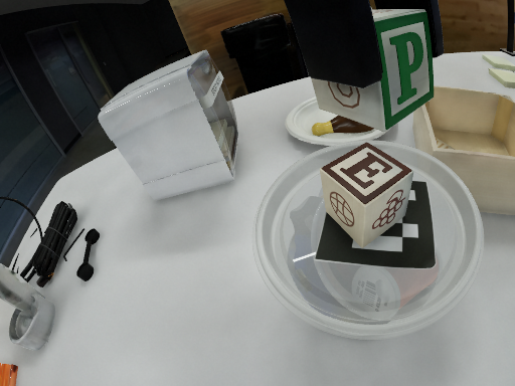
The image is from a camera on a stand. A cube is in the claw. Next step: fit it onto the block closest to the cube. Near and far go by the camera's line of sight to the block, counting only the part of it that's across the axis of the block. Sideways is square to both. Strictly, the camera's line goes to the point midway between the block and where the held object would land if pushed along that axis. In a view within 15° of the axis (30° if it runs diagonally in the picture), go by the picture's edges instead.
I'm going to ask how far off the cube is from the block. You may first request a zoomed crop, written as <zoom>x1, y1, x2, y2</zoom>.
<zoom>300, 50, 500, 250</zoom>
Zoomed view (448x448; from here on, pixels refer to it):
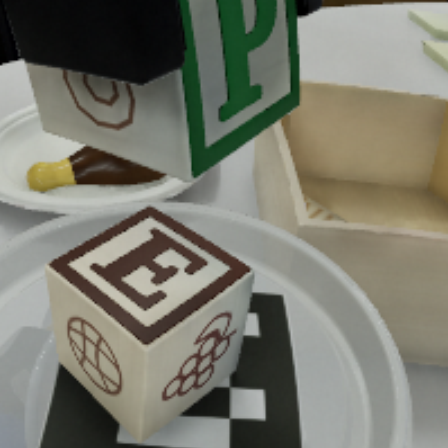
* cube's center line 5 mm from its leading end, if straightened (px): (171, 85)
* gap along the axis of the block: 31.2 mm
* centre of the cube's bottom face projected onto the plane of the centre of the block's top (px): (173, 273)
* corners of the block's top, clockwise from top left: (41, 262), (149, 201), (258, 268), (145, 350)
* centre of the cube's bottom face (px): (173, 116)
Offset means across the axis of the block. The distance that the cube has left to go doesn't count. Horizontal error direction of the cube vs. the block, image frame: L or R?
R
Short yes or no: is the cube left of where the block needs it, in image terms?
No
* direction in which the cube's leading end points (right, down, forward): [0.34, 0.71, 0.61]
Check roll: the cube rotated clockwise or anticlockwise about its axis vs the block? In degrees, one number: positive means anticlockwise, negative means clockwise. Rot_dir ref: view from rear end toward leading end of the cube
3
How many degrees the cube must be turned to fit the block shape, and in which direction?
3° clockwise
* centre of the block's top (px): (149, 264)
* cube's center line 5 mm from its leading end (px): (169, 85)
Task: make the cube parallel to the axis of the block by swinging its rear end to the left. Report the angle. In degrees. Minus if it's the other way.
-4
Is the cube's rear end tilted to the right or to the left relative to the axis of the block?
left
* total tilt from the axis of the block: 4°
